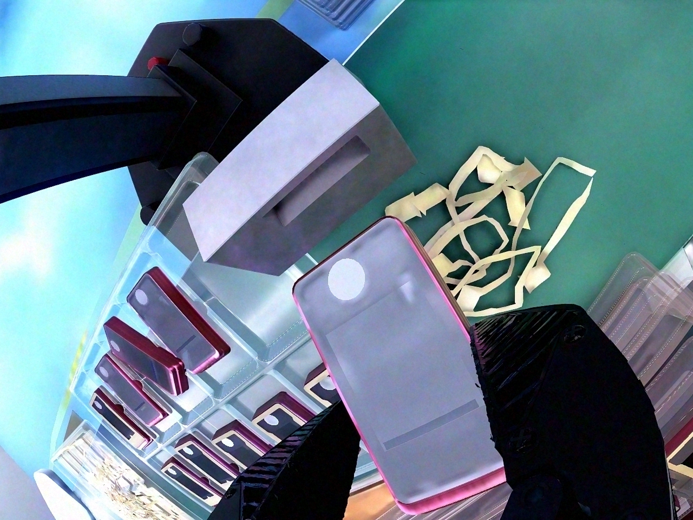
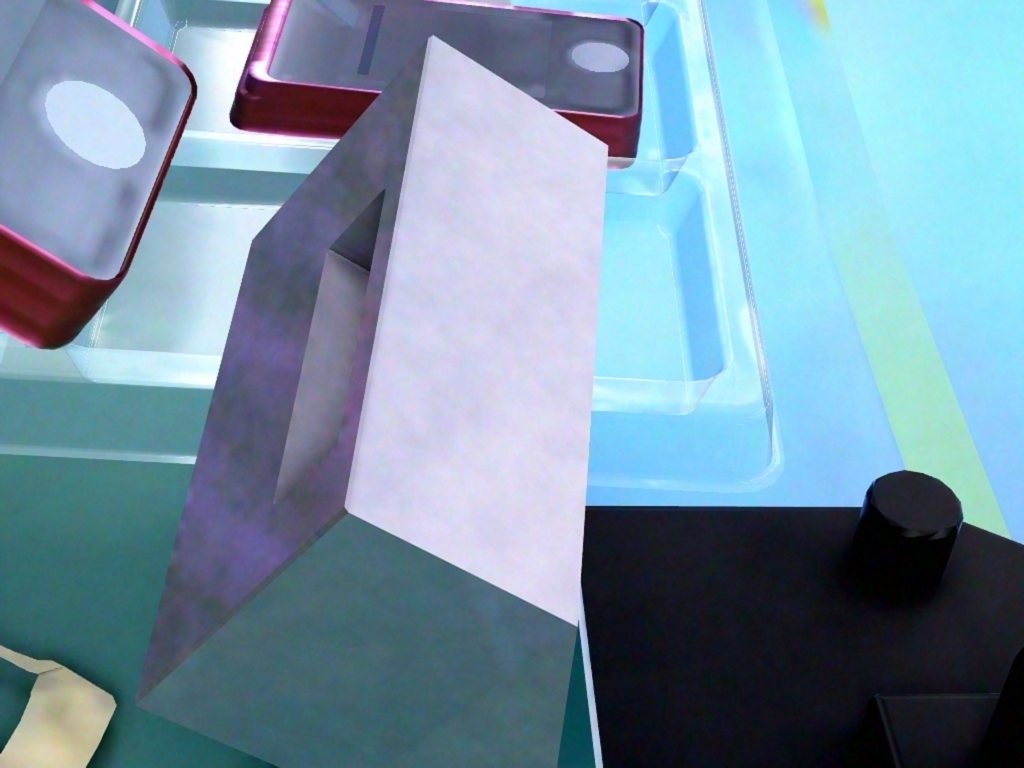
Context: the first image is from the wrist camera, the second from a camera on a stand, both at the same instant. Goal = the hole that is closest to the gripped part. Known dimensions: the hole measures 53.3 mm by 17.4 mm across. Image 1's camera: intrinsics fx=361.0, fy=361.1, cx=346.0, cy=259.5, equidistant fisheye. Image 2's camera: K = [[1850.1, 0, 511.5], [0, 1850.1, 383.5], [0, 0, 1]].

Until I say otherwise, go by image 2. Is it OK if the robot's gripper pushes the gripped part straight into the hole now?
Not yet. Tilt the gripped part's tail end 3° toward the bottom of the picture, pivoting on its leading end. Twist it 2° clockwise, as seen from its tail end. Move the gripped part 3 mm toward the bottom of the picture and 6 mm to the near side. Then guide it straight in.
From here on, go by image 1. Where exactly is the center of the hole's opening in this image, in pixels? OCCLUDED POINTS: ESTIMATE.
[317, 184]
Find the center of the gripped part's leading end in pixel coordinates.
[346, 252]
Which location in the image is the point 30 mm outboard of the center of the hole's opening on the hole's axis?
[352, 237]
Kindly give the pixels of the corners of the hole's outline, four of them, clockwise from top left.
[261, 218], [356, 134], [372, 152], [284, 227]
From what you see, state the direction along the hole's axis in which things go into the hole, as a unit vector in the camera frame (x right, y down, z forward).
[-0.50, -0.79, 0.36]
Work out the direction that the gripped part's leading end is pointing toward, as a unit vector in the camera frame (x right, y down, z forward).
[-0.44, -0.82, 0.37]
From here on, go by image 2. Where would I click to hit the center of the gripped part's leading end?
[138, 214]
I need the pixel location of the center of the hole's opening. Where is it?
[331, 339]
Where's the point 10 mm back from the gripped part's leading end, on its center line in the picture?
[77, 176]
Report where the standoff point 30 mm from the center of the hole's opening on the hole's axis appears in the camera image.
[151, 241]
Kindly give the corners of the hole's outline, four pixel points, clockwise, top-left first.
[386, 185], [337, 445], [271, 508], [327, 249]
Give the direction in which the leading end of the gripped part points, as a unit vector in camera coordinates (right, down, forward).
[0.79, 0.50, 0.36]
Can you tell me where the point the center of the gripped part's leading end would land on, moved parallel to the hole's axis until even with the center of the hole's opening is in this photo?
[329, 318]
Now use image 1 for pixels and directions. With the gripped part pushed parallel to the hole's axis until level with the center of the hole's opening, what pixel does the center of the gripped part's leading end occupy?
[309, 194]
